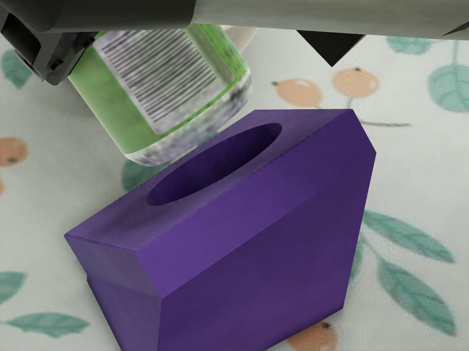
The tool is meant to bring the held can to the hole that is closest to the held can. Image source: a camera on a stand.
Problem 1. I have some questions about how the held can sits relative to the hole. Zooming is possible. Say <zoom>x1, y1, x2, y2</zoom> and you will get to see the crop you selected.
<zoom>90, 0, 380, 290</zoom>
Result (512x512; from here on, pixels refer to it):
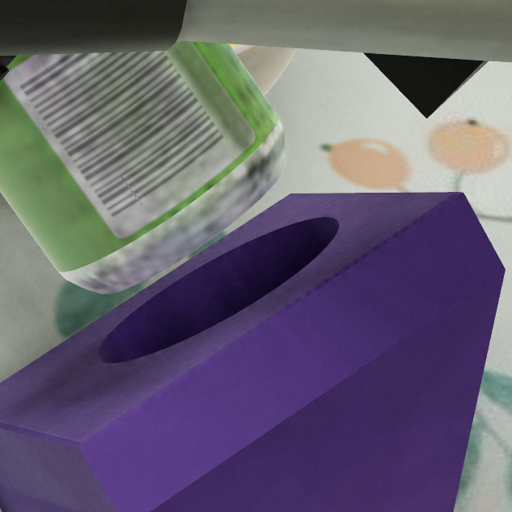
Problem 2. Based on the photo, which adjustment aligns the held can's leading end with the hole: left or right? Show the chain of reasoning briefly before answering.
Leading end at (191,227), hole at (217,288)
Gap along the axis ≈ 14.9 mm
Pushed straight in, it lands at (225,286)
Its miss has a component of 8.6 px right
Scale that way ≈ 4.67 px/mm
Offset = 8.6 / 4.67 = 1.8 mm
Answer: Left
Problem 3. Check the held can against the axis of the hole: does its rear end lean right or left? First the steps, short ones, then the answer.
Leading end at (191,227)
30 mm back along its center line: (111,112)
If it were straight, that would be at (122,105)
The difference has a component of 13.2 px left
At about 4.75 px/mm, that's 13.2 / 4.75 = 2.8 mm
Its rear end leans asin(2.8 / 30) = 5° that way, so its leading end points right
Answer: Left
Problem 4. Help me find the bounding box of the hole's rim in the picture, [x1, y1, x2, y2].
[97, 217, 339, 363]
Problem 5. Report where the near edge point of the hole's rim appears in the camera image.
(232,315)
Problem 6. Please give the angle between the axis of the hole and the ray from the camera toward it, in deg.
78°
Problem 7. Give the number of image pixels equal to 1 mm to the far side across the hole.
1.0
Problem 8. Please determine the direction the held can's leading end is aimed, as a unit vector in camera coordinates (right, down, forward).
[0.56, 0.80, 0.22]
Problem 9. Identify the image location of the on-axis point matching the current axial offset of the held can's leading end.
(183,229)
